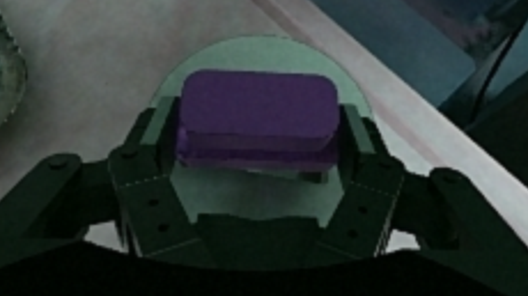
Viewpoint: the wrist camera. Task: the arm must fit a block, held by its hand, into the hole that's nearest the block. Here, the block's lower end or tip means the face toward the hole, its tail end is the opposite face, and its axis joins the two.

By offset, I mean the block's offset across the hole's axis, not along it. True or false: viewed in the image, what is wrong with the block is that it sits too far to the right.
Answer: False
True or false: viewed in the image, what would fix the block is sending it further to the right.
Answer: True
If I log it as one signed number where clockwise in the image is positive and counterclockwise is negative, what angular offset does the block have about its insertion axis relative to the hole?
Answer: -8°
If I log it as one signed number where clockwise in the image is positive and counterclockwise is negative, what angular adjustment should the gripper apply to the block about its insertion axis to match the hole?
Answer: 8°
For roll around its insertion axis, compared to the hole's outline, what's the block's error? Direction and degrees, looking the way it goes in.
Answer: Counterclockwise 8°
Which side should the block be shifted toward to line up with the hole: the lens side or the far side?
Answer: the far side
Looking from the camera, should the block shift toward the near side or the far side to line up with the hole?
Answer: Far side
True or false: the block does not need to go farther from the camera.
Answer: False
